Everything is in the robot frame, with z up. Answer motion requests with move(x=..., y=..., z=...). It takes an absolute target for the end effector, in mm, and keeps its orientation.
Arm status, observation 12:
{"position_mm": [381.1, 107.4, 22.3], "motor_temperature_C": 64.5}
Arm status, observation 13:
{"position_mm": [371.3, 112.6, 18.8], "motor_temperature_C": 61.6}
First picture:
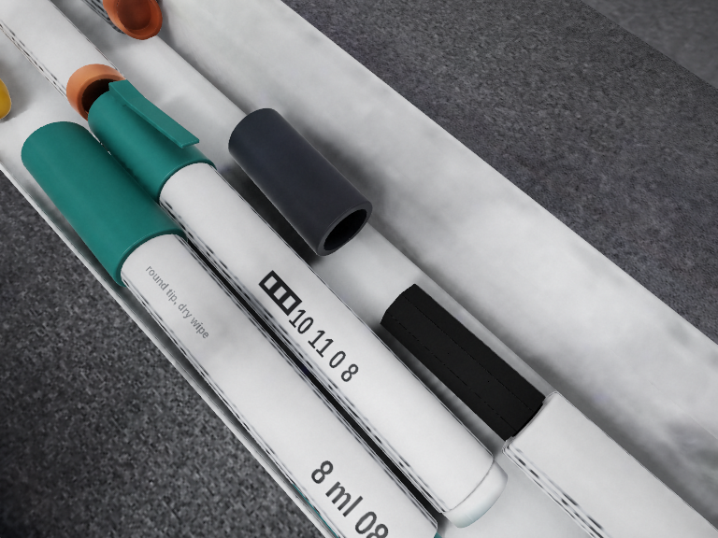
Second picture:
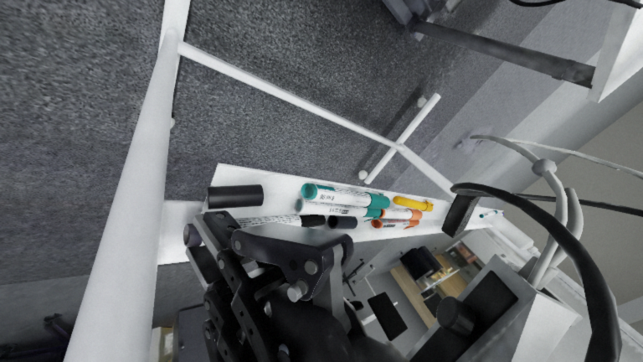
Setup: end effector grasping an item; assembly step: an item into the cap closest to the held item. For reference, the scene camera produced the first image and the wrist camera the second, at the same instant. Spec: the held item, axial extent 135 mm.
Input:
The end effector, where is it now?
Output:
[371.3, 112.6, 18.8]
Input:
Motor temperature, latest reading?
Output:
61.6 C
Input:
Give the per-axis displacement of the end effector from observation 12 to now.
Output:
[-9.8, 5.2, -3.5]
